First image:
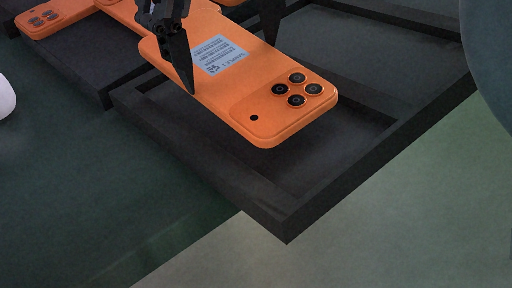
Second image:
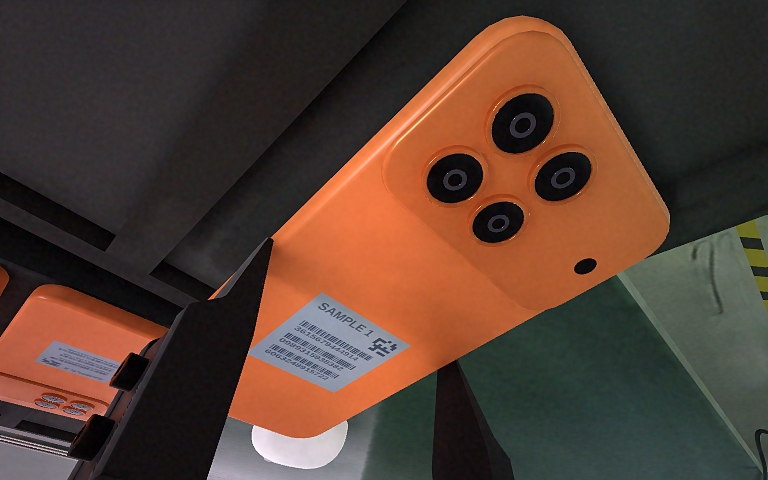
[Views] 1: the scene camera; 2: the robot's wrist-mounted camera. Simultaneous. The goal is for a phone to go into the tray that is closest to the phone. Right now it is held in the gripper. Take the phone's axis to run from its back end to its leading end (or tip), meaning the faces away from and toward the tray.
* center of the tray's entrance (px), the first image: (251, 104)
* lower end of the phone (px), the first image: (232, 74)
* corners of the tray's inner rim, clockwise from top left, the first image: (132, 89), (220, 41), (402, 123), (297, 200)
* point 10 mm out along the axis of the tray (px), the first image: (248, 94)
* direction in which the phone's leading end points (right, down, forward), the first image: [0.07, 0.69, 0.72]
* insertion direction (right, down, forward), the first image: [0.20, 0.78, 0.59]
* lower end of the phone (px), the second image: (369, 298)
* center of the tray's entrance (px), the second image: (395, 224)
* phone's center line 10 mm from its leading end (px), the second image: (370, 322)
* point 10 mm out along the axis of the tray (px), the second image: (393, 245)
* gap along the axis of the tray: 25.1 mm
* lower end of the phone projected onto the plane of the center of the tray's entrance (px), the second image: (377, 242)
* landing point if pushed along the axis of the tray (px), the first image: (239, 101)
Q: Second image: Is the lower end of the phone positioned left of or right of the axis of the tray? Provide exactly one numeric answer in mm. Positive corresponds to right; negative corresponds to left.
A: -5.7
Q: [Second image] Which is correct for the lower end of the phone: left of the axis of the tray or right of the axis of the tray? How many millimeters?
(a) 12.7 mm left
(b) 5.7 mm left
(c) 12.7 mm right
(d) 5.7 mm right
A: b
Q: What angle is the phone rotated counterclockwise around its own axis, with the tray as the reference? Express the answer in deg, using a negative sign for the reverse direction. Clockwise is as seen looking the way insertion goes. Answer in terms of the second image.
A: +1
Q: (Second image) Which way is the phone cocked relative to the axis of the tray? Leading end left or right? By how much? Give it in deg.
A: left, 7°
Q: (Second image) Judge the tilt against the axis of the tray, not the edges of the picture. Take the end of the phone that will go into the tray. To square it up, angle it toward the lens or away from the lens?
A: Toward the lens
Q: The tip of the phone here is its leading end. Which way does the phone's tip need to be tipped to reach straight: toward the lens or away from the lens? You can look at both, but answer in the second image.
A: Toward the lens, by 9°.
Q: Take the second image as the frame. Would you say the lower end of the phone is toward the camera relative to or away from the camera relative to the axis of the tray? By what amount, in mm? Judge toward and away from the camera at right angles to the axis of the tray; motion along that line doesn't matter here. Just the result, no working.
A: away, 10.7 mm
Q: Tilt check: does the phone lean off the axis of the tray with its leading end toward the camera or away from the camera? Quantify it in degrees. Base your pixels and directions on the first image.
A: away, 10°
